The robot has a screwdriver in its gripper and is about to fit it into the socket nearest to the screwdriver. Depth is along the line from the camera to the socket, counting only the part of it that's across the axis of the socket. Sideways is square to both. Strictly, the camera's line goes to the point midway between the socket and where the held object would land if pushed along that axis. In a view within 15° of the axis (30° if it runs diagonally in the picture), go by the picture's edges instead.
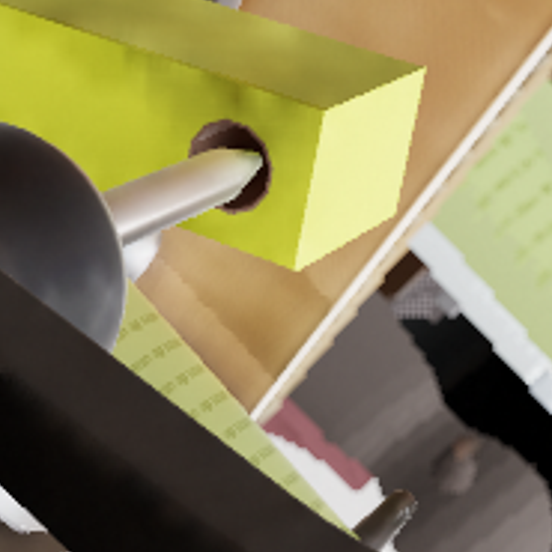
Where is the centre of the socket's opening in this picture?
[229, 166]
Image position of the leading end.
[256, 159]
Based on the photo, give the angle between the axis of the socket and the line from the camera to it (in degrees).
32 degrees
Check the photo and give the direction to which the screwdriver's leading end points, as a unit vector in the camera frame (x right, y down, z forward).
[0.49, -0.16, 0.86]
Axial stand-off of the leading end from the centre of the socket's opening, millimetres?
1.7 mm
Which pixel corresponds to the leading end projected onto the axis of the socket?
[220, 170]
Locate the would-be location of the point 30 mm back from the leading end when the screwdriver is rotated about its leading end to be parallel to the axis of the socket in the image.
[79, 239]
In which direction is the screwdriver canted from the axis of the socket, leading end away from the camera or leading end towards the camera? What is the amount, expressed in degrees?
away, 1 degree
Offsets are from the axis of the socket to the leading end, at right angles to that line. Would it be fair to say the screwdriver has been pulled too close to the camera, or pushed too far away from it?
pulled
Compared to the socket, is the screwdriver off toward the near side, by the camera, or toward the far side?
Toward the near side, 4.1 mm.
